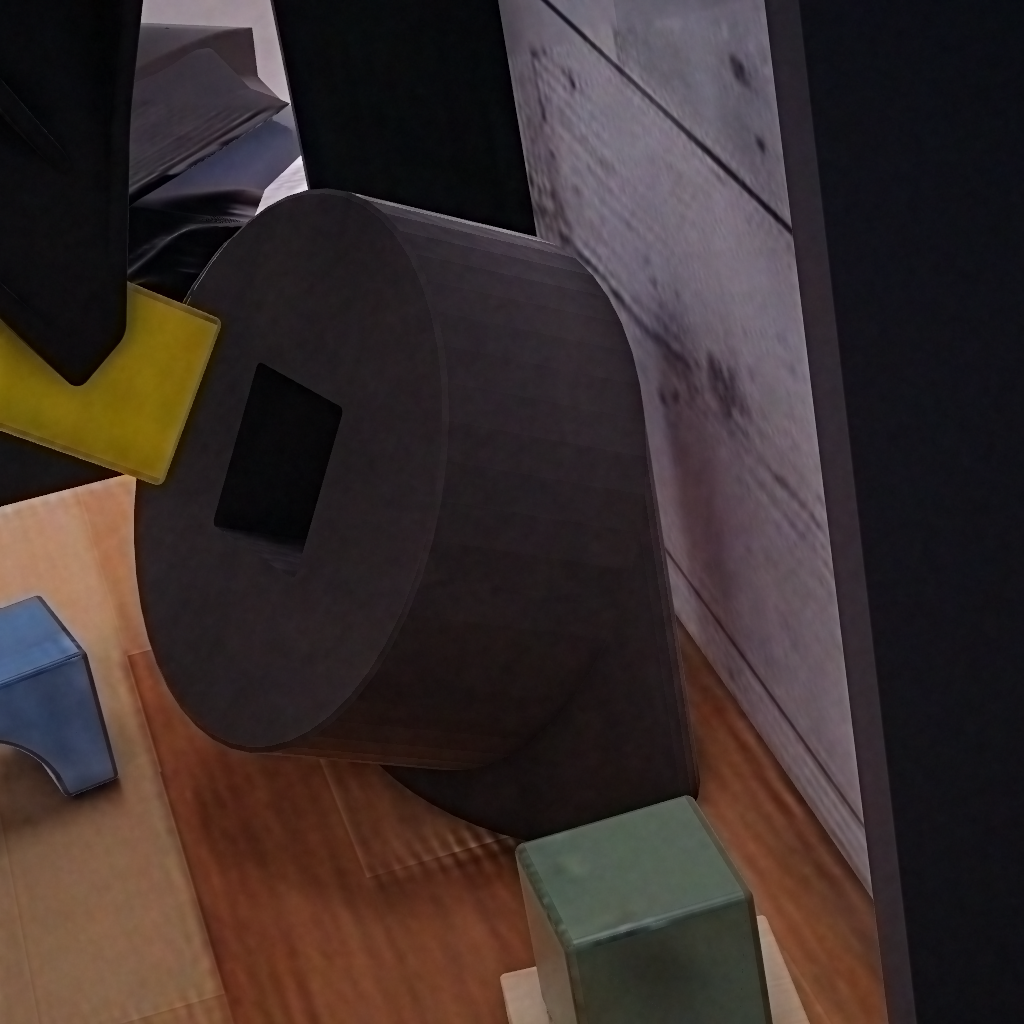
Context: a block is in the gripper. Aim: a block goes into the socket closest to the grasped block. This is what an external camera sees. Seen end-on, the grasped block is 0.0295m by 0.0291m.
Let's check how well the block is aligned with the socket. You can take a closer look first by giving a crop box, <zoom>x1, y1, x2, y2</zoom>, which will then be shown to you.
<zoom>0, 70, 560, 630</zoom>
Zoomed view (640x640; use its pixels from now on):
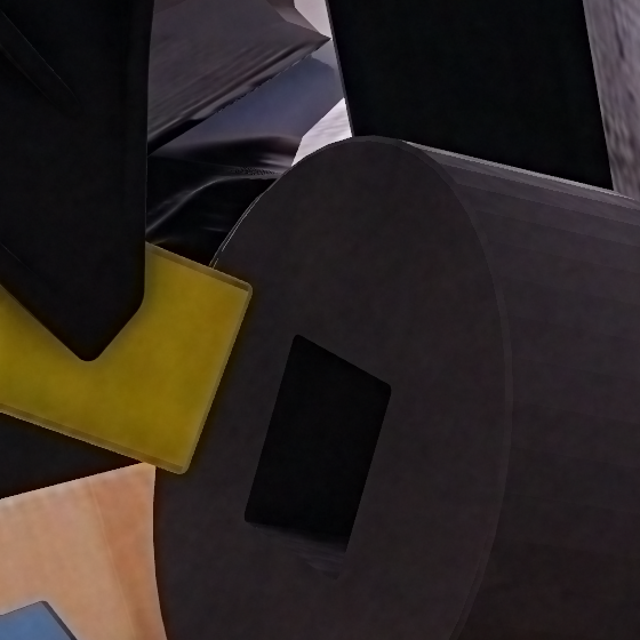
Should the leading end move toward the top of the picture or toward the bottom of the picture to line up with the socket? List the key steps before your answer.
Leading end at [173, 364], socket at [315, 455]
Gap along the axis ≈ 24.7 mm
Pushed straight in, it lands at [313, 389]
Its miss has a component of 64.5 px toward the top of the picture
Scale that way ≈ 6.57 px/mm
Offset = 64.5 / 6.57 = 9.8 mm
=> Down
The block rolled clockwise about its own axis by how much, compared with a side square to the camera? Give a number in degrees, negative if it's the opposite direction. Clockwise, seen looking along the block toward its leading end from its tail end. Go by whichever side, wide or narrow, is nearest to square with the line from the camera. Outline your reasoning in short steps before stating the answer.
Across its leading end, its midline runs from [139, 457] to [207, 271]
Square to the camera, that would run from [138, 457] to [208, 271]
So it's rolled about 1° anticlockwise
=> -1
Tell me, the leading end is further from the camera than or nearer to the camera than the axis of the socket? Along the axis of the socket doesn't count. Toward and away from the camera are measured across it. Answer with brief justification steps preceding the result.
Leading end at [173, 364], socket at [315, 455]
Gap along the axis ≈ 24.7 mm
Pushed straight in, it lands at [313, 389]
Its miss has a component of 12.9 px further from the camera
Scale that way ≈ 3.49 px/mm
Offset = 12.9 / 3.49 = 3.7 mm
=> Further
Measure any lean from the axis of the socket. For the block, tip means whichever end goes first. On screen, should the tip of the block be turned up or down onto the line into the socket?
up
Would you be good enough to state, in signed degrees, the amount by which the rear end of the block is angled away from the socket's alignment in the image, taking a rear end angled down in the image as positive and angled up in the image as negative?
-9°
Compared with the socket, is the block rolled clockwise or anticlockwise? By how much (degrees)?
Anticlockwise, 6°
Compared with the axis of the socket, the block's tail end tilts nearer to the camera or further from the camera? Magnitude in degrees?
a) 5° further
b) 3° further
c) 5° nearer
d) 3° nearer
d
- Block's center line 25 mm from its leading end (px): [32, 311]
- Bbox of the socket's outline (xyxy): [242, 332, 393, 582]
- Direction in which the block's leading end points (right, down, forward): [0.72, 0.27, 0.63]
